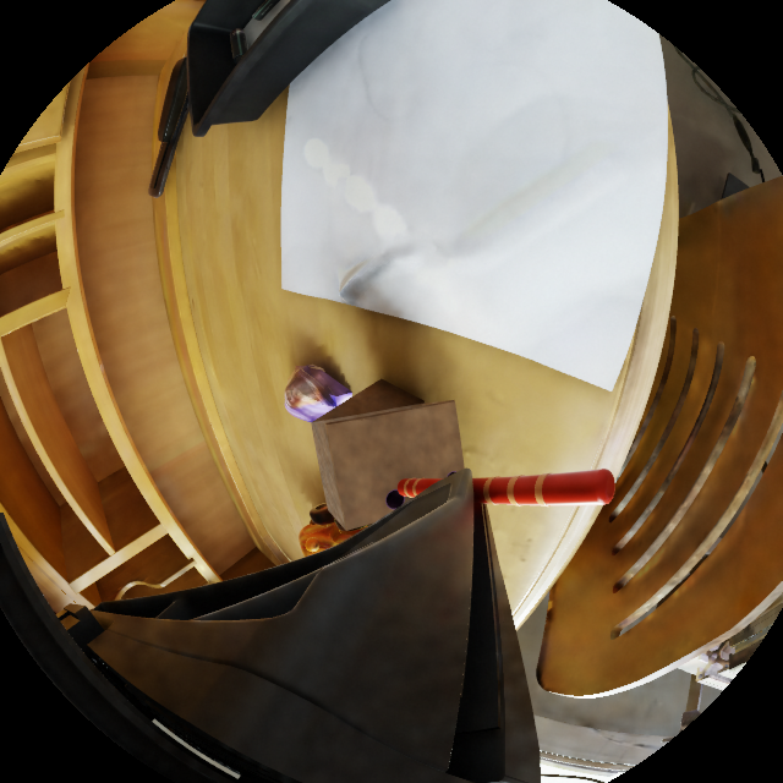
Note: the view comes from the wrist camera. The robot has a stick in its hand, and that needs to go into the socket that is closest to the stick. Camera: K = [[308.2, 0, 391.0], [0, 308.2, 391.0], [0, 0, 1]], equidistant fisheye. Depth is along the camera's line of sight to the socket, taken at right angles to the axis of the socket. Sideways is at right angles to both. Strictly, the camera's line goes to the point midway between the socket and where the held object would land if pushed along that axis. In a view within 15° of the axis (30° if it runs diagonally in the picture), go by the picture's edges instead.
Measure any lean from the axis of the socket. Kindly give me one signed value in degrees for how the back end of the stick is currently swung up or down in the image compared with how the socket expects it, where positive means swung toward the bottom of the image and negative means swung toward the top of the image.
-8.5°
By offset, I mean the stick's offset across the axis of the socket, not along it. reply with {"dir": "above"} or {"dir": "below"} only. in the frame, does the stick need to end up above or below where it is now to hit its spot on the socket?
{"dir": "below"}
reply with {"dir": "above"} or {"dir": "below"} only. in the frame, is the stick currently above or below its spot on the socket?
{"dir": "above"}
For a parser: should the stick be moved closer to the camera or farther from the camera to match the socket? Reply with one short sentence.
It should be moved farther from the camera.
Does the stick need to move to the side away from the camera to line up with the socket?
Yes
